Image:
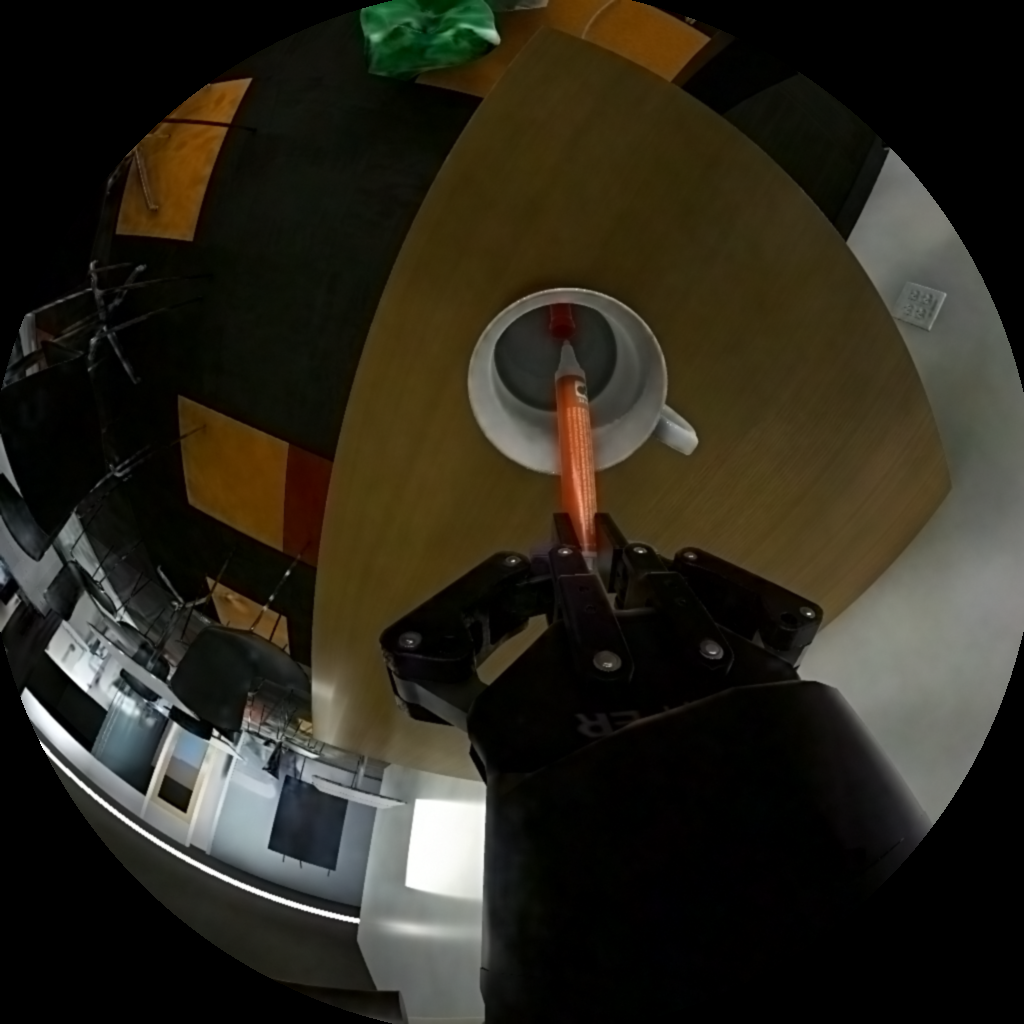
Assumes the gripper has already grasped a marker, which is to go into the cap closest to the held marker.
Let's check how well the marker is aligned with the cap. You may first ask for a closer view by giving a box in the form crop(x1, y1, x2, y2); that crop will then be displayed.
crop(510, 300, 610, 400)
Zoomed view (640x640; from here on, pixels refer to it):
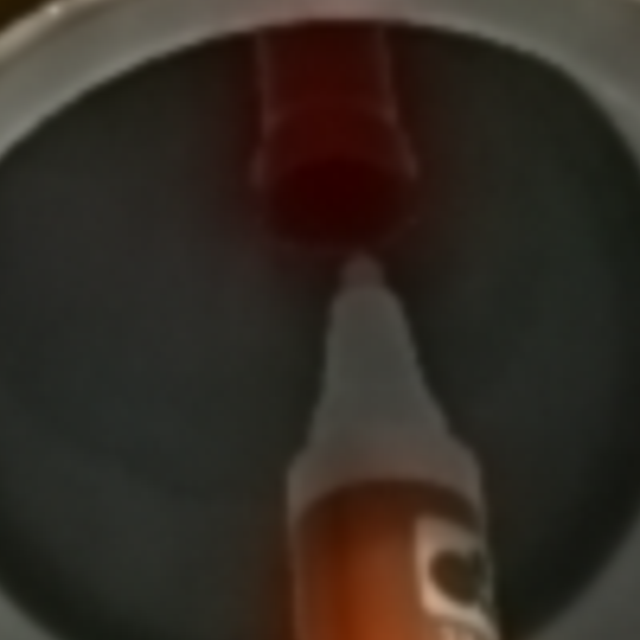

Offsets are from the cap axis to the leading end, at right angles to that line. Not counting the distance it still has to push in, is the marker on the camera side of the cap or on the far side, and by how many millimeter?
On the far side, 2.0 mm.

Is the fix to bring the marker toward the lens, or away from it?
Toward the lens, 2.0 mm.

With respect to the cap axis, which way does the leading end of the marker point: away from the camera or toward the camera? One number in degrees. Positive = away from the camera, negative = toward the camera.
0.7
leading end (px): (360, 264)
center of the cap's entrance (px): (337, 202)
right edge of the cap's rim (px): (406, 198)
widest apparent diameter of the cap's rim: 138 px
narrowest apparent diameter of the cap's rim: 88 px
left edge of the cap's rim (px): (268, 207)
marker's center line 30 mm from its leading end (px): (387, 528)
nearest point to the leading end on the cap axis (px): (341, 252)
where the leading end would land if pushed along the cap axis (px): (356, 215)
